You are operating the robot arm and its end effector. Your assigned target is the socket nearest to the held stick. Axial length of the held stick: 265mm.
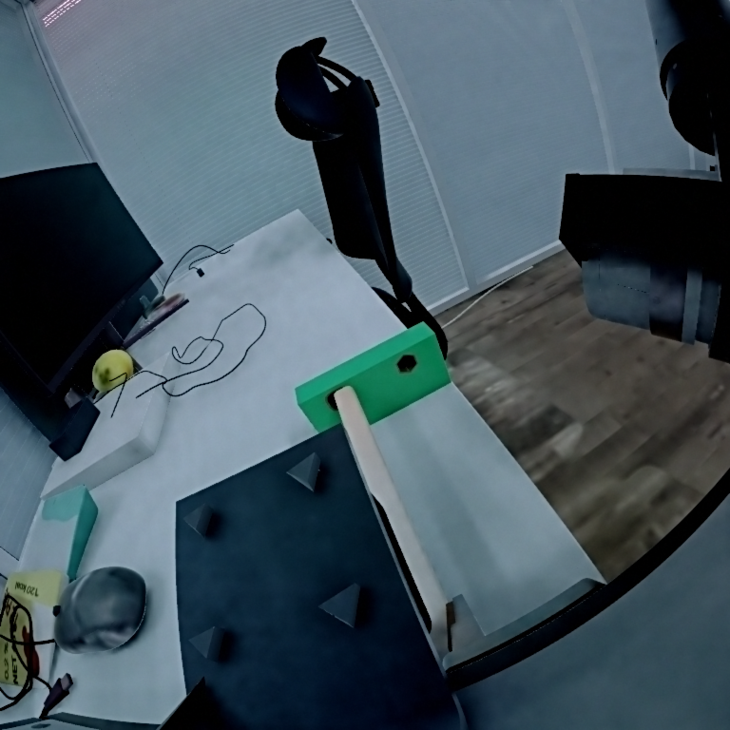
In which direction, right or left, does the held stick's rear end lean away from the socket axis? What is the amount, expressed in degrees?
0°
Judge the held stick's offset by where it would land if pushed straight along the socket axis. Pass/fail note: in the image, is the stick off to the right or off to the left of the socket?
Off to the right
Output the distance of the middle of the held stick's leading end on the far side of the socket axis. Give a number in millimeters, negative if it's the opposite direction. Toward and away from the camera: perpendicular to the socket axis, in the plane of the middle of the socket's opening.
-3
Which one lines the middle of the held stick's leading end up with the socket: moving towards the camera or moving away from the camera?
away
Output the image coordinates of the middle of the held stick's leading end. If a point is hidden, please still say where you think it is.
(344, 395)
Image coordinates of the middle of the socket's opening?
(340, 398)
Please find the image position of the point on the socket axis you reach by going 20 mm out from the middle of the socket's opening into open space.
(346, 417)
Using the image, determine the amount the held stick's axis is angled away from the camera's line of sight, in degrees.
37°
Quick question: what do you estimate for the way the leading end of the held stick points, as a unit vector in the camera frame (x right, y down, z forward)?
[-0.26, -0.50, 0.83]
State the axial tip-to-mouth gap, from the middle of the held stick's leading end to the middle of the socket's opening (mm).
2 mm
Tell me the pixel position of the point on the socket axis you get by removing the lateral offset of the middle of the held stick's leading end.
(340, 400)
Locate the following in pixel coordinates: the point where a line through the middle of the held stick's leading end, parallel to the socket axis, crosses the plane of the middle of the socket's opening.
(344, 393)
